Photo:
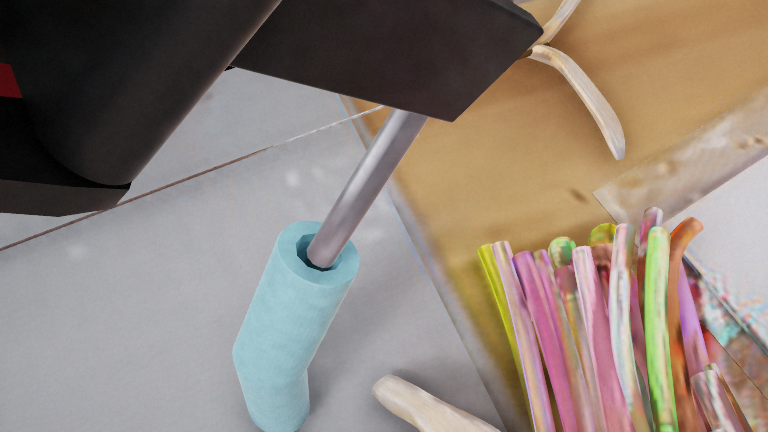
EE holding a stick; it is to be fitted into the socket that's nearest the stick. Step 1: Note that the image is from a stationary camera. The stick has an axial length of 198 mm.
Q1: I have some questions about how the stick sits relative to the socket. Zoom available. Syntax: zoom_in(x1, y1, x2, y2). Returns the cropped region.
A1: zoom_in(210, 90, 440, 320)
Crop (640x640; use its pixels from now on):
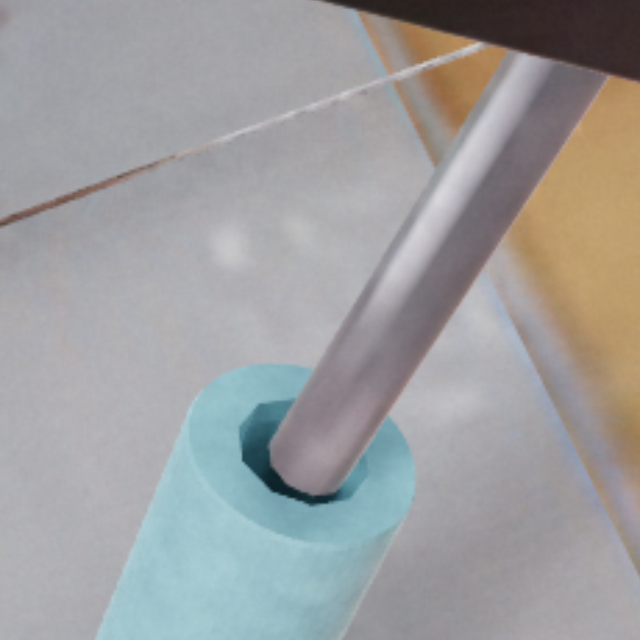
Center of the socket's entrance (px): x=303, y=450
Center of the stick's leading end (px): x=307, y=461
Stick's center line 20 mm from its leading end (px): x=404, y=308
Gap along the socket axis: 3.0 mm
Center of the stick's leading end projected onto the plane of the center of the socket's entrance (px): x=296, y=485

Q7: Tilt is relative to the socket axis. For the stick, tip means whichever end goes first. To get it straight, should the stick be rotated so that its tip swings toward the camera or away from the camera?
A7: Toward the camera

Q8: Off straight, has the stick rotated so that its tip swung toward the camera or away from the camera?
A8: Away from the camera

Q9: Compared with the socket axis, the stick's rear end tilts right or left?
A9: Right

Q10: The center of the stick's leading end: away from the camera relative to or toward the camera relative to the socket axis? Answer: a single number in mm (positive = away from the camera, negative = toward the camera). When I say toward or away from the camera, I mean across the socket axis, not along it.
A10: -4.1

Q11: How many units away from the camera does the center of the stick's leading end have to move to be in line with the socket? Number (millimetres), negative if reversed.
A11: 4.1
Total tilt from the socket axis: 5 degrees
